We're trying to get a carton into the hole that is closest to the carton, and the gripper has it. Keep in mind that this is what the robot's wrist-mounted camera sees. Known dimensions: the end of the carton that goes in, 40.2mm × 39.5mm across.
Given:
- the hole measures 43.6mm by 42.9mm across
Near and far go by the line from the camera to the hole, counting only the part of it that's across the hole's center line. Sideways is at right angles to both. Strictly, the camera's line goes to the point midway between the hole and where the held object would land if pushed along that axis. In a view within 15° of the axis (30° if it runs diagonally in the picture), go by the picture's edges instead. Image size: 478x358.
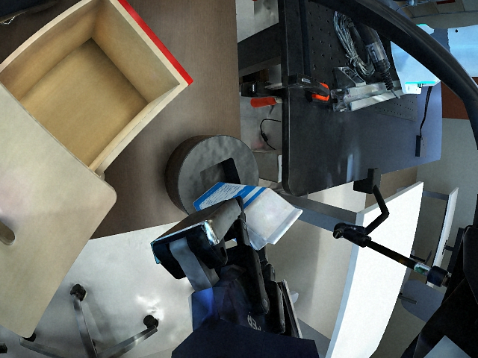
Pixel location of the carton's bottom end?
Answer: (214, 206)
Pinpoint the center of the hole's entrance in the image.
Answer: (222, 182)
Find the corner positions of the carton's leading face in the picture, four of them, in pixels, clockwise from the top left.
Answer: (191, 203), (218, 180), (234, 208), (209, 230)
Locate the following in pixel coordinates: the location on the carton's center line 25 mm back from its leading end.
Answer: (227, 209)
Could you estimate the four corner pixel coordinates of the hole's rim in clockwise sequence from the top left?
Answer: (198, 172), (232, 156), (243, 190), (211, 208)
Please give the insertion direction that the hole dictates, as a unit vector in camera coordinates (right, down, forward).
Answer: [-0.55, -0.15, 0.82]
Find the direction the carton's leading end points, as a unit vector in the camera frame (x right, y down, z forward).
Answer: [-0.60, -0.05, 0.80]
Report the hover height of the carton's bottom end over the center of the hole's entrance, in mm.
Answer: 4.2
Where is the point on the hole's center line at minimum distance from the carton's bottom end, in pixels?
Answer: (224, 182)
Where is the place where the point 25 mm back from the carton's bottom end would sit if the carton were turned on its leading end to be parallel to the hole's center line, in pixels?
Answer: (226, 212)
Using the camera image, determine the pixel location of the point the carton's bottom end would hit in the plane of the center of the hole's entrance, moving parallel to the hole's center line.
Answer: (212, 205)
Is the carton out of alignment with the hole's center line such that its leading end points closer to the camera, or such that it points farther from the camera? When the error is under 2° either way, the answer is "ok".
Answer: ok
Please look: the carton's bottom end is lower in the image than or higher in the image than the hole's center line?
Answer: lower
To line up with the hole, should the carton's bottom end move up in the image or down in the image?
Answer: up
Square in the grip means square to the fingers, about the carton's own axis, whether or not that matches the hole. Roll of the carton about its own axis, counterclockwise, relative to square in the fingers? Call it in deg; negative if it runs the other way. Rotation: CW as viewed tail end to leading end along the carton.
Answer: -2
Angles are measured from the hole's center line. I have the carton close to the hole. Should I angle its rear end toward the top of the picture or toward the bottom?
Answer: Bottom
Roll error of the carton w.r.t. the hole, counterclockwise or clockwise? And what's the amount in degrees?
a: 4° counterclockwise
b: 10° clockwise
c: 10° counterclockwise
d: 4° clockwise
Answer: c
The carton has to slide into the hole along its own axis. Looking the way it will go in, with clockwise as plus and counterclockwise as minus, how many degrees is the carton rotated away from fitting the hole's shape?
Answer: -10°
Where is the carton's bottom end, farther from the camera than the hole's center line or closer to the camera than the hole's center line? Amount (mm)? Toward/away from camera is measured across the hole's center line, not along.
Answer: 0.2 mm closer
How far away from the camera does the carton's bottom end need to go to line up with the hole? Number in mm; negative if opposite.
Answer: 0.2
